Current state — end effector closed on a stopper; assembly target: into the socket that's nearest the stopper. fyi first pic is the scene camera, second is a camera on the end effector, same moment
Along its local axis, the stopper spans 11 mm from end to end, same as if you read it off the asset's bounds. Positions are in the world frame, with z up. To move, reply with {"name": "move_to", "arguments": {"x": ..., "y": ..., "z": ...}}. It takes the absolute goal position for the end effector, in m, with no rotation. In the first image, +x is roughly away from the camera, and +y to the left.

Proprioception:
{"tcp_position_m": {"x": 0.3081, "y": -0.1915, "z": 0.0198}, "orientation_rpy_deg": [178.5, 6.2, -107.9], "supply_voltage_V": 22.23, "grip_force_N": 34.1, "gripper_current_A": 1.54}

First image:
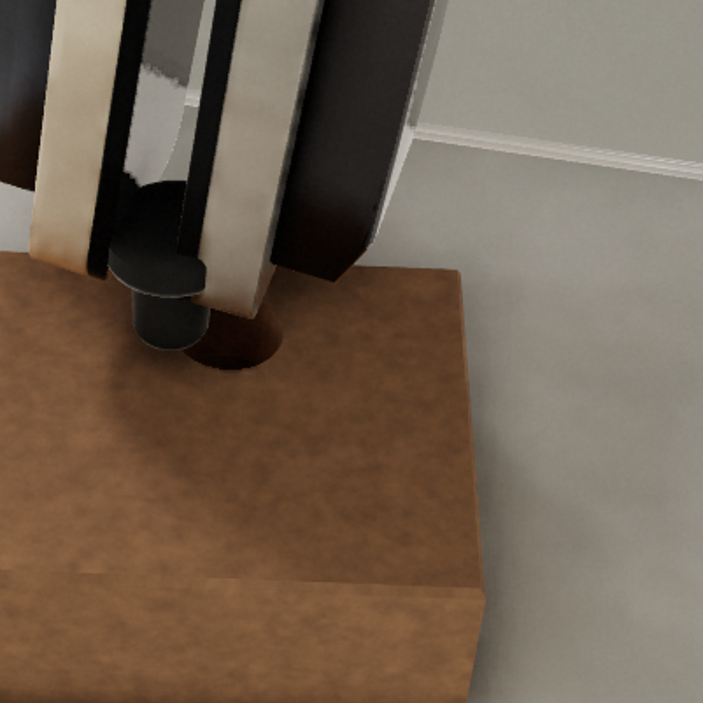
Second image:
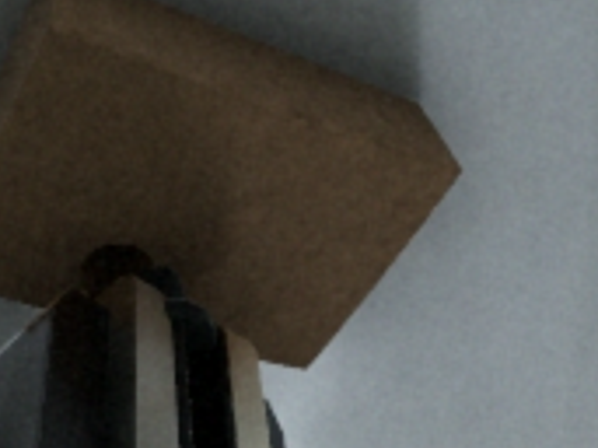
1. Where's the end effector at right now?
{"x": 0.3081, "y": -0.1915, "z": 0.0198}

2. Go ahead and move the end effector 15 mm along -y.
{"name": "move_to", "arguments": {"x": 0.3081, "y": -0.2065, "z": 0.0198}}
